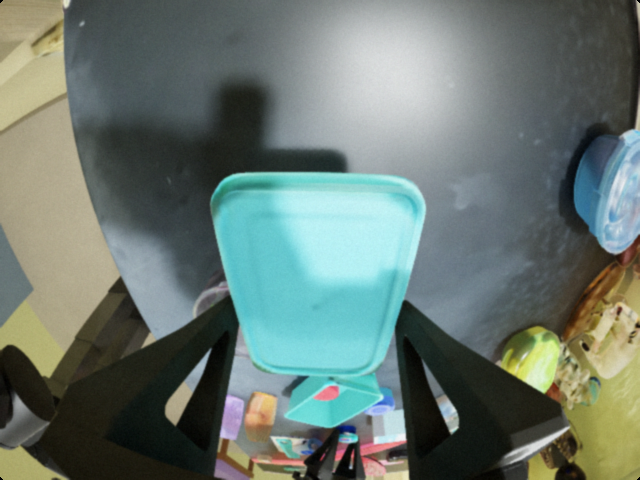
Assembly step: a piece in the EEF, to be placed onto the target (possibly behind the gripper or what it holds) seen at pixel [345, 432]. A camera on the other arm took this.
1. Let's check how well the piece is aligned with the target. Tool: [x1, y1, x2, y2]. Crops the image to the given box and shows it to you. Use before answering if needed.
[310, 370, 410, 470]
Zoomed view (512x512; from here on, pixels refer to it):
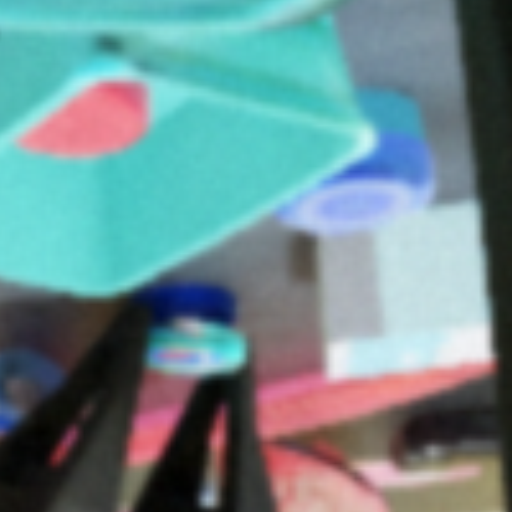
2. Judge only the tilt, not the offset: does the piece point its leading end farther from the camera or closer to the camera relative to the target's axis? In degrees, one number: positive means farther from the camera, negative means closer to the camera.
2.6
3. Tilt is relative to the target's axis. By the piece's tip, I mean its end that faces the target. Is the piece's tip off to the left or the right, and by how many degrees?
The right, 8.3°
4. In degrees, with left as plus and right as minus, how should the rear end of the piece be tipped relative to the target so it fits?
-8.3°
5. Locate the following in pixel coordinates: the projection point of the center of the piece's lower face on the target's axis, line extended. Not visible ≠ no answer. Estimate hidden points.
(183, 341)
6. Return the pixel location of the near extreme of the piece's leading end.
(188, 320)
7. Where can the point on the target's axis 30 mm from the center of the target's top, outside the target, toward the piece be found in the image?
(185, 406)
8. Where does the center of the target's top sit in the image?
(183, 321)
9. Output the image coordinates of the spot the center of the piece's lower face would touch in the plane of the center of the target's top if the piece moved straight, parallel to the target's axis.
(188, 320)
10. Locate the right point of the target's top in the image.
(239, 318)
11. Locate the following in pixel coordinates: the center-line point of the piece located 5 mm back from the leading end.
(186, 354)
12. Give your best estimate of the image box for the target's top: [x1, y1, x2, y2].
[127, 304, 239, 337]
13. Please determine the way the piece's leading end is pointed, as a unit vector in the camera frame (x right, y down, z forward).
[0.18, -0.47, 0.86]
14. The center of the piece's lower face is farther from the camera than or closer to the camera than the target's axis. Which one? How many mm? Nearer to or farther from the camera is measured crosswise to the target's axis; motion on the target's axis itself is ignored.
Hard to tell from this view: probably between 16.0 mm closer and 7.0 mm farther. I'd look again from closer, or from another side.
